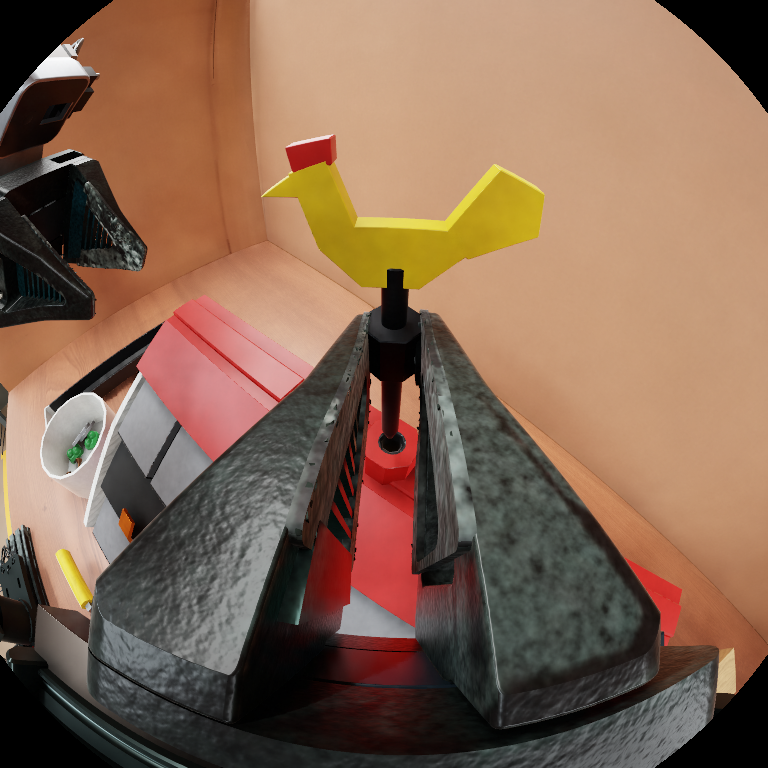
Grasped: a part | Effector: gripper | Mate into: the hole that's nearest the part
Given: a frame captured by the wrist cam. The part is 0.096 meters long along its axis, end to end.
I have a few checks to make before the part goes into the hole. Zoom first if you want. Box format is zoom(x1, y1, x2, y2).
zoom(320, 340, 440, 460)
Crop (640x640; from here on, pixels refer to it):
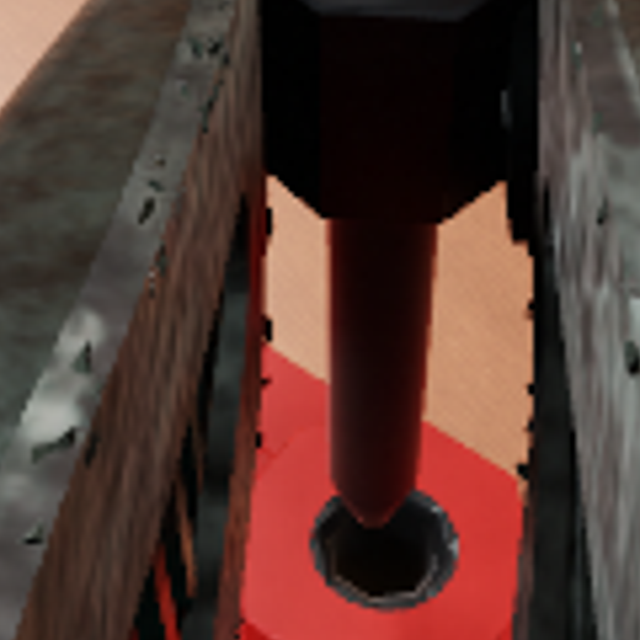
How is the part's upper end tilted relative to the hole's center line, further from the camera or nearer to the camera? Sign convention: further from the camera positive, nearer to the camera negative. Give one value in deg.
-1
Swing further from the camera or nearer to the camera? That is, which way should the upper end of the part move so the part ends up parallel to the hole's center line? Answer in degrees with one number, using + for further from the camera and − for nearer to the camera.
1
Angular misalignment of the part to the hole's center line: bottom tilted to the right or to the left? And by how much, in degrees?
Right, 4°
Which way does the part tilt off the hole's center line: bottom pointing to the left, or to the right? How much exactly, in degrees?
Right, 4°
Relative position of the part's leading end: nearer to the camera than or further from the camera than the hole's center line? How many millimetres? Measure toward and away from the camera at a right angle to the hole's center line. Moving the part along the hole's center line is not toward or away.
Nearer, 2.1 mm
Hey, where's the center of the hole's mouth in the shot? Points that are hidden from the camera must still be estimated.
[384, 544]
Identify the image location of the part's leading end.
[372, 512]
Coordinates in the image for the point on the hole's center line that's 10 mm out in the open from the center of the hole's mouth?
[397, 475]
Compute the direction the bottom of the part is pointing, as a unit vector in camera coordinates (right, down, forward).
[0.00, 0.62, 0.78]
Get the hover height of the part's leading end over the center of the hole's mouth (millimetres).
8.0 mm
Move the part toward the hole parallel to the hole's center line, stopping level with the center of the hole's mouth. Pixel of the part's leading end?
[362, 566]
